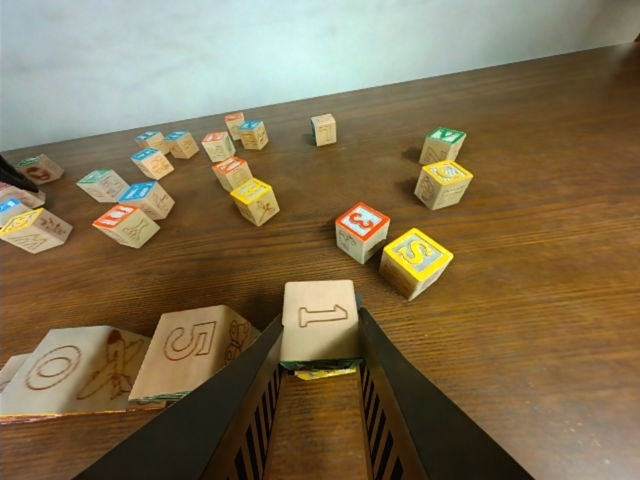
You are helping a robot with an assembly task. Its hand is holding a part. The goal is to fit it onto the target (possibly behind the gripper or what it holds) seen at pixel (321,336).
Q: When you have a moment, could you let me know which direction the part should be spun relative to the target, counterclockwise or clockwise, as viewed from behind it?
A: Counterclockwise
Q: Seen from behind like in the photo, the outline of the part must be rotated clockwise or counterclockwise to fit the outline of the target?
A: counterclockwise
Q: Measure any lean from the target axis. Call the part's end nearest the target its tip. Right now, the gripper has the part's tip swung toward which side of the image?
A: Left
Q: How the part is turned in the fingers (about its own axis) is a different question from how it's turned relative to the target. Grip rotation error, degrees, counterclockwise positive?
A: +2°
